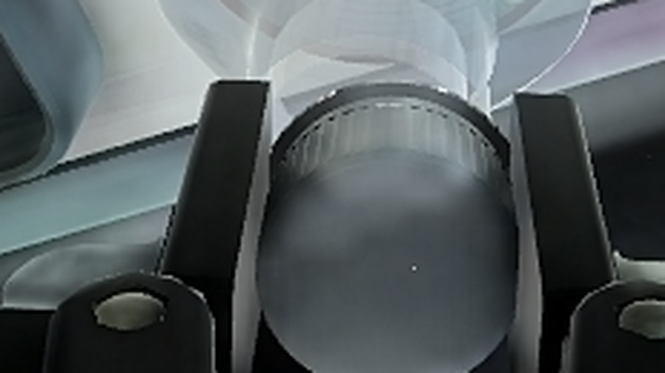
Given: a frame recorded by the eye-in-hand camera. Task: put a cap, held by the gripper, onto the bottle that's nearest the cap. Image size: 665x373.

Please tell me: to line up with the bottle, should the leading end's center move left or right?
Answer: Left
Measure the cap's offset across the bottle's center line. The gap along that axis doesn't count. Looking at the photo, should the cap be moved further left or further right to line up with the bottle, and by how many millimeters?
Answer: Further left, 3 mm
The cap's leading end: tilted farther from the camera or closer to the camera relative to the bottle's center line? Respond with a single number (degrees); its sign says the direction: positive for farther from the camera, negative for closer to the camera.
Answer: +13
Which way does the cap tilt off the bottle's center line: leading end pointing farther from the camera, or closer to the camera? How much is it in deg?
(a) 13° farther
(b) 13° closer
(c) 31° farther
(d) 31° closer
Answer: a
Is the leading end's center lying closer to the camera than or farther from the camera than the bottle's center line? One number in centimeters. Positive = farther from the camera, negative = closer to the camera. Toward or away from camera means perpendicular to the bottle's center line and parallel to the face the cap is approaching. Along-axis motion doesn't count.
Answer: +0.2
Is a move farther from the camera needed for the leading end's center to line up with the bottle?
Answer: No
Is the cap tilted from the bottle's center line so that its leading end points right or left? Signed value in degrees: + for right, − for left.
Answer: 0
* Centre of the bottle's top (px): (364, 143)
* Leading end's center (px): (391, 202)
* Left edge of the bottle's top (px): (258, 138)
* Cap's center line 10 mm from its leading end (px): (391, 247)
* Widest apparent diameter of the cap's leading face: 267 px
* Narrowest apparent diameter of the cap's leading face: 243 px
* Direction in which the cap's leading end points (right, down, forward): [-0.03, -0.27, 0.96]
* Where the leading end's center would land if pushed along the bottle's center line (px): (393, 161)
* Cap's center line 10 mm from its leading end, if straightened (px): (389, 266)
